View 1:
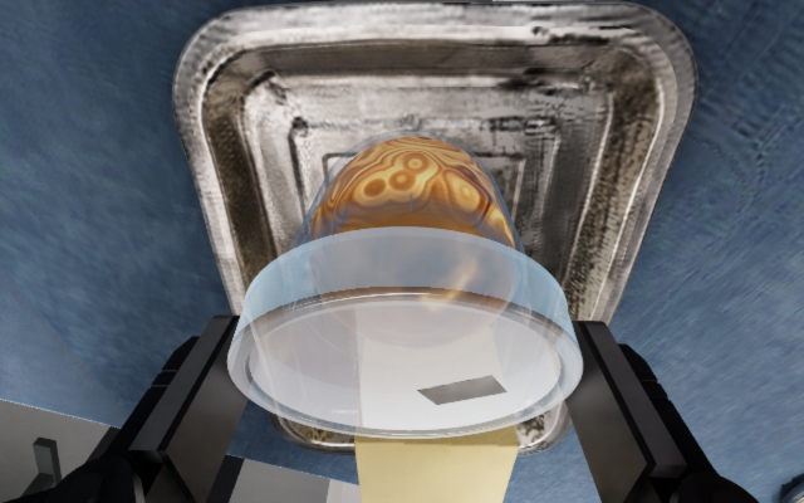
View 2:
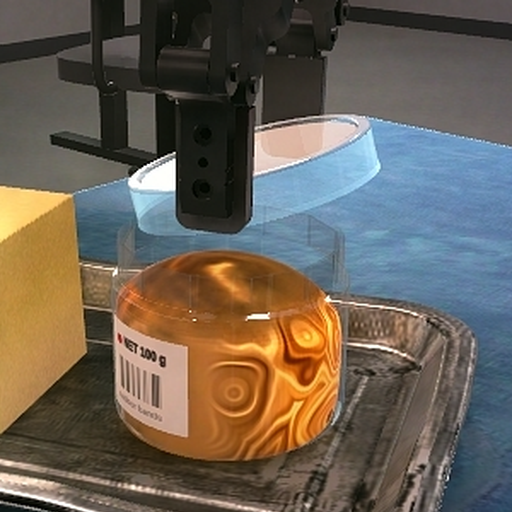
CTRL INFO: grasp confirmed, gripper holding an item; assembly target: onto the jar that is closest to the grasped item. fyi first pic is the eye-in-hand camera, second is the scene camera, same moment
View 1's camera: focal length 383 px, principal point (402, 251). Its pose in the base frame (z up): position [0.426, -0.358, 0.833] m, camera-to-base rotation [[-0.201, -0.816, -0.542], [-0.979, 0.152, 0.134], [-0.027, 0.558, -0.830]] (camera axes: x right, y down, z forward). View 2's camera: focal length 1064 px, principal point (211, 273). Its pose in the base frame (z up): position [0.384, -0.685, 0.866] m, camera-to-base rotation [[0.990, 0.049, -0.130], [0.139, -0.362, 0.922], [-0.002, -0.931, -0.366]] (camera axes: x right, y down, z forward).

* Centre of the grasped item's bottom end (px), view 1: (404, 335)
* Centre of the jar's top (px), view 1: (406, 316)
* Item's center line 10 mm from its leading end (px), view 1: (404, 371)
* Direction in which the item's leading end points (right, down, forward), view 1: [0.01, -0.75, 0.66]
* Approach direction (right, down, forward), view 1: [0.03, -0.56, 0.83]
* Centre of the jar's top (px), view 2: (231, 237)
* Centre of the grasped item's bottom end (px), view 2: (257, 192)
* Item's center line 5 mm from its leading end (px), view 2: (254, 178)
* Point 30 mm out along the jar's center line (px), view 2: (231, 153)
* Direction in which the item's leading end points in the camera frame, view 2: [0.25, 0.93, 0.28]
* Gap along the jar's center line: 17 mm
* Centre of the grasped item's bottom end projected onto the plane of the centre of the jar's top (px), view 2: (256, 240)
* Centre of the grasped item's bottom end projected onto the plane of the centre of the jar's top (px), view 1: (405, 294)
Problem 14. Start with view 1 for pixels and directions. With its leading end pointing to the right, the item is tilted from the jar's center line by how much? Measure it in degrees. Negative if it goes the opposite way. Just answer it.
-1
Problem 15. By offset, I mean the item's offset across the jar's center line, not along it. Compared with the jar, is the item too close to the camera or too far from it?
Too close
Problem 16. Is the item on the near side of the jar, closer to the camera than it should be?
Yes
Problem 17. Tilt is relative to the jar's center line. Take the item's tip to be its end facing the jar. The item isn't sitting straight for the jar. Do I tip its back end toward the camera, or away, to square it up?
Toward
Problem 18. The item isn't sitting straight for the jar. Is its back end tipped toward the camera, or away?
Away
